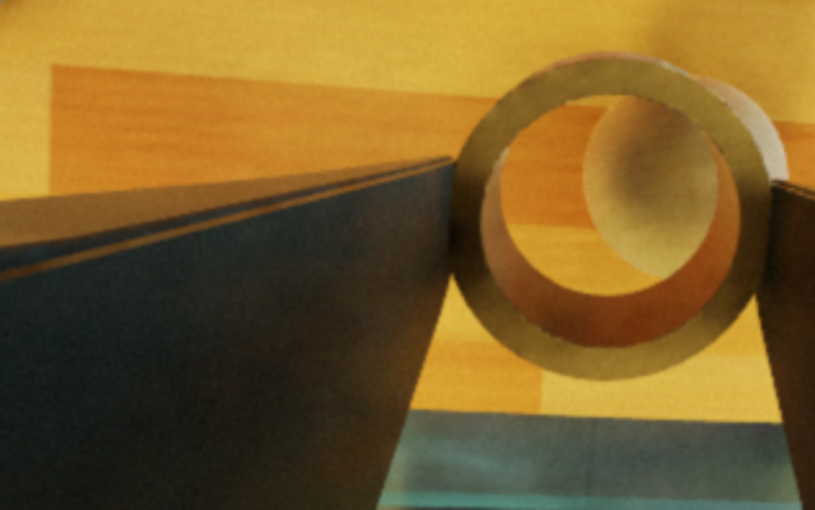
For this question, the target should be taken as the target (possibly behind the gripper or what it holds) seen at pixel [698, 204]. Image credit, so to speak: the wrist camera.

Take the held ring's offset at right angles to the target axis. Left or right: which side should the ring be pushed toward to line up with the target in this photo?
right
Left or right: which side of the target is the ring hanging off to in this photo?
left
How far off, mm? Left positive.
13 mm
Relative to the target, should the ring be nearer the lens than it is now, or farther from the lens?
Farther
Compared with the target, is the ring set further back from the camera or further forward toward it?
Further forward
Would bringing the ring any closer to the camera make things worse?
Yes
